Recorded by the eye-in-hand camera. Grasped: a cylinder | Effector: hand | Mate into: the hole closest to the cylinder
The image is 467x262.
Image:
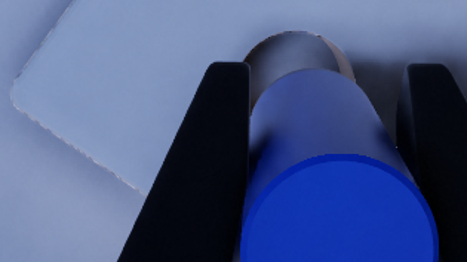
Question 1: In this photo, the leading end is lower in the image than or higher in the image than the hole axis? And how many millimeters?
3.3 mm lower
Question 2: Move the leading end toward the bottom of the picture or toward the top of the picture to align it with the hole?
Up
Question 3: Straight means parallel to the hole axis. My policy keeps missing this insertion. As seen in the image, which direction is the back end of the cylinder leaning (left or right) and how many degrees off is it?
Left, 5 degrees
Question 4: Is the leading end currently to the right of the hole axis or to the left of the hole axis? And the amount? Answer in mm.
0.7 mm right
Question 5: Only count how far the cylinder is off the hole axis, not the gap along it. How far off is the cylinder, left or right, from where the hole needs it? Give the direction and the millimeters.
0.7 mm right
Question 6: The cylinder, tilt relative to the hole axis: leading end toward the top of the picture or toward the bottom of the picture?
Up
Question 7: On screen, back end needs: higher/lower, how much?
Higher, 3°
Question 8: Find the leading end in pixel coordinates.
(313, 130)
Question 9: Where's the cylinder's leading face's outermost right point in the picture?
(377, 130)
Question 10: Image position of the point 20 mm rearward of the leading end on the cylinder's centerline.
(320, 166)
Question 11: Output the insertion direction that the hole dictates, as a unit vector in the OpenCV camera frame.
[-0.15, -0.03, 0.99]
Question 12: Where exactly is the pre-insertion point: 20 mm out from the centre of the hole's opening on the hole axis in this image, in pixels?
(313, 110)
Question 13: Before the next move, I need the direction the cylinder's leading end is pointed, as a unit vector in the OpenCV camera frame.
[-0.07, -0.08, 0.99]
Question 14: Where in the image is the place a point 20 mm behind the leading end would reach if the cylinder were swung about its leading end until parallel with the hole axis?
(335, 158)
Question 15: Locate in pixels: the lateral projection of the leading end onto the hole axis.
(307, 104)
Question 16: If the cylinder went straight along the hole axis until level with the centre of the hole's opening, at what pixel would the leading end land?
(300, 115)
